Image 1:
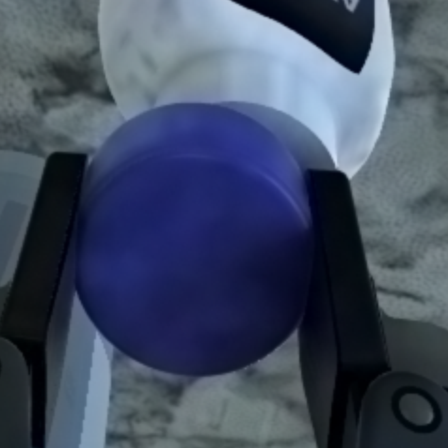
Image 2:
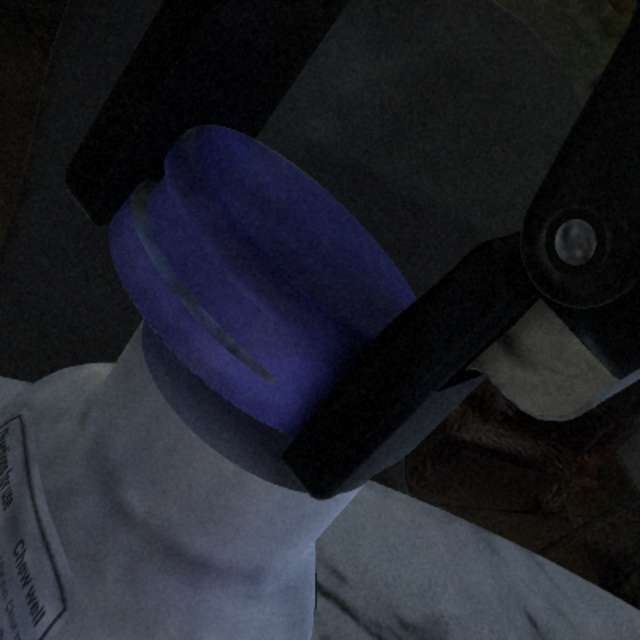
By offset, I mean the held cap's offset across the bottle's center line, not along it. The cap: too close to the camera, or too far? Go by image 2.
Too far
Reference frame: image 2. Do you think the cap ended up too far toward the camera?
No
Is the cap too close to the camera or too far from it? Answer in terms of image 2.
Too far
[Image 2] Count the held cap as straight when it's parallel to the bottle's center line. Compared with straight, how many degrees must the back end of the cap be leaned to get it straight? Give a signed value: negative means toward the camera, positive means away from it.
-8.4°
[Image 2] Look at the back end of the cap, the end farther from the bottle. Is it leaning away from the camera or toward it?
Away
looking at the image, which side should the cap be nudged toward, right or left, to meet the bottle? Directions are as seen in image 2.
right
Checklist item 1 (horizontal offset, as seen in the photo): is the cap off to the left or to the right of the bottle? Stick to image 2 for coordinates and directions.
Left
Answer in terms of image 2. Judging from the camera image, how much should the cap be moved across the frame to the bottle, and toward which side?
7.4 mm toward the right
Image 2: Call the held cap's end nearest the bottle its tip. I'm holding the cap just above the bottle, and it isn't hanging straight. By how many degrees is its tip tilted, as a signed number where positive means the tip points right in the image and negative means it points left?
-6.8°
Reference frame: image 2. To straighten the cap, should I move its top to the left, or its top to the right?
Top to the left
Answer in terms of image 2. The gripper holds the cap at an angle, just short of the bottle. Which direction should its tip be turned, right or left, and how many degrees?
Right, 6.8 degrees
